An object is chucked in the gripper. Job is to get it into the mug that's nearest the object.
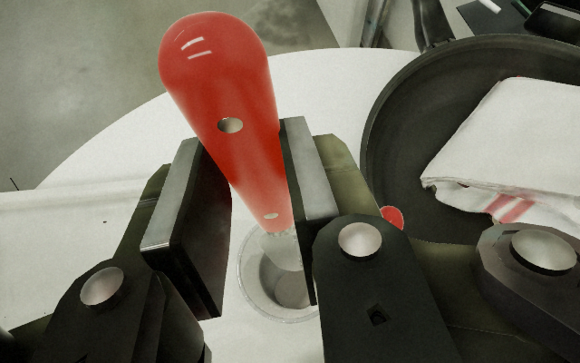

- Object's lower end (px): (296, 270)
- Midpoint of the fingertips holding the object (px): (253, 162)
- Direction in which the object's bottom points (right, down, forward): [0.09, 0.41, 0.91]
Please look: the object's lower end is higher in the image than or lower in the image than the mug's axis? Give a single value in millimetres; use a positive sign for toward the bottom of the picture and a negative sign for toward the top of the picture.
4.2
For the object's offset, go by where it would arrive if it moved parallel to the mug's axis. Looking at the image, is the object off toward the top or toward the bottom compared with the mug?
It's off toward the bottom of the image.
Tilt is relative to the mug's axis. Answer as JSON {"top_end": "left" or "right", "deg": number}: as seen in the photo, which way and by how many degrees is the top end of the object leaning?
{"top_end": "left", "deg": 2}
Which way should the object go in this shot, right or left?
It should go left.
